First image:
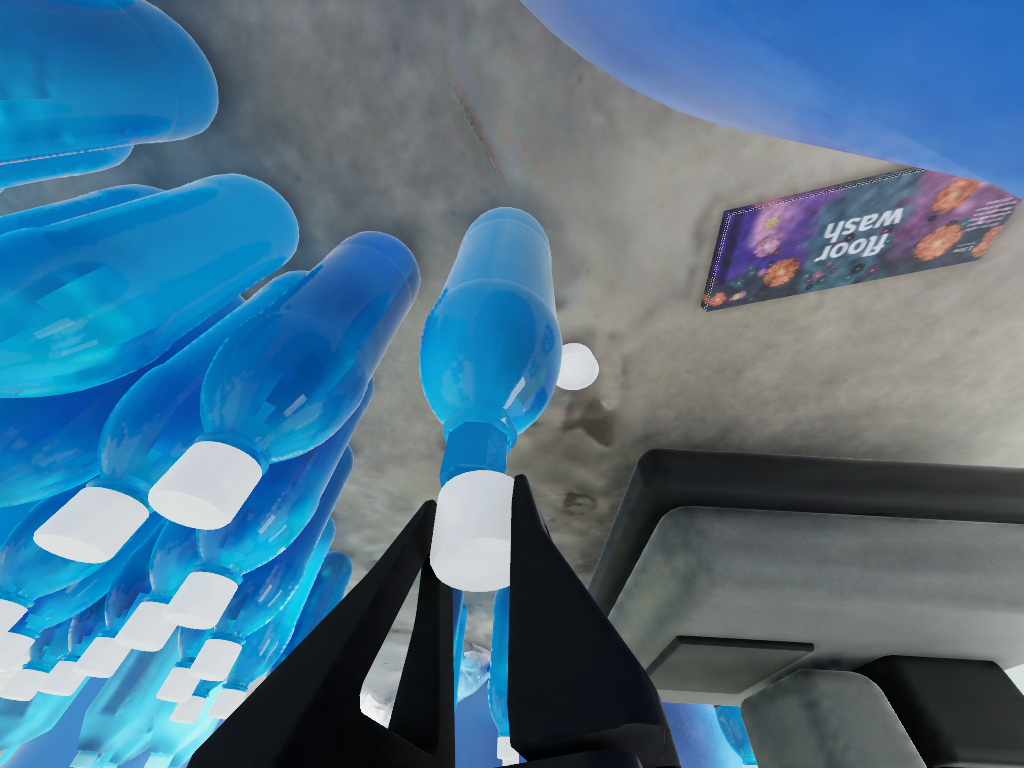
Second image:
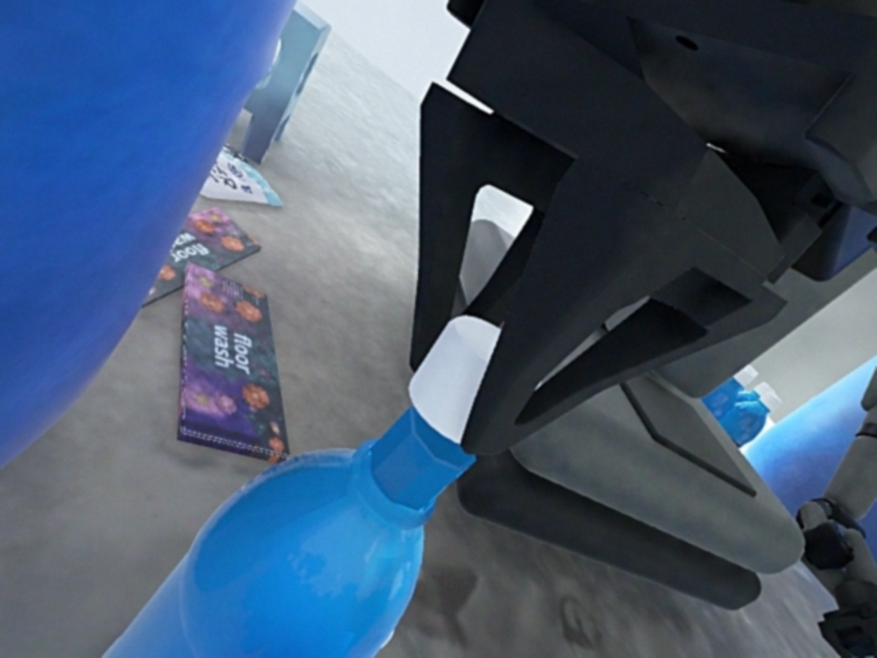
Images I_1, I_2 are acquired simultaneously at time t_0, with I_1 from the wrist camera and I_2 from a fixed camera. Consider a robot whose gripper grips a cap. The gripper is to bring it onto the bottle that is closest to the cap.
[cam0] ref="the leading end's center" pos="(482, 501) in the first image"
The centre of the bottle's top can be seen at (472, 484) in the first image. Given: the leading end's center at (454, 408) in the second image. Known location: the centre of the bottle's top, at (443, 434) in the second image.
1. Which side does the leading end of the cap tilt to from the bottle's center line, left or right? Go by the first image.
Left

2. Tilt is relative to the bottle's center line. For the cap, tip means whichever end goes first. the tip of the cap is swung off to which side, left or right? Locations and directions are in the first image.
left

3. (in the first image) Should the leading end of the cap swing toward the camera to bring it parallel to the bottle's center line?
Yes

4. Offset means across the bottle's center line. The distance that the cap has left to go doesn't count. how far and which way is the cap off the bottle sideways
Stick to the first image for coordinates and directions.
4.2 mm right

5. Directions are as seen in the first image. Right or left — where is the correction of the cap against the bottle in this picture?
Left

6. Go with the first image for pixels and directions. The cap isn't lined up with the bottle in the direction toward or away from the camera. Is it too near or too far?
Too near

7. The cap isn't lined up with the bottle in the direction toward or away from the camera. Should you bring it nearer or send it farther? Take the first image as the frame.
Farther

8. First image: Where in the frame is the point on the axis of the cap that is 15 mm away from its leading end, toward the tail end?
(481, 539)

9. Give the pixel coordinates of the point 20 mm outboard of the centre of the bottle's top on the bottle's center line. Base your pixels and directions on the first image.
(464, 536)

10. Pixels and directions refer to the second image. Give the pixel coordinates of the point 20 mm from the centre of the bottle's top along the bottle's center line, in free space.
(486, 391)

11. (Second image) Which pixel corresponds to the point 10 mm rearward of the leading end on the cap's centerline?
(472, 384)

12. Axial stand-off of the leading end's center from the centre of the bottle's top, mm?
6.9 mm

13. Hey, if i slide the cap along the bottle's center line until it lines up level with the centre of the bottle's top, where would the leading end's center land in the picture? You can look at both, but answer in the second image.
(440, 422)

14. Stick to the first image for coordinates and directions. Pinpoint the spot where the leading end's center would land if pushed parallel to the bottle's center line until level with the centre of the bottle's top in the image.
(484, 484)

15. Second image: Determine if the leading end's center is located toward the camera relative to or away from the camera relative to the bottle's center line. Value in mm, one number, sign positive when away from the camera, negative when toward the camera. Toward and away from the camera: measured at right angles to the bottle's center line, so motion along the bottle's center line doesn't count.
3.1
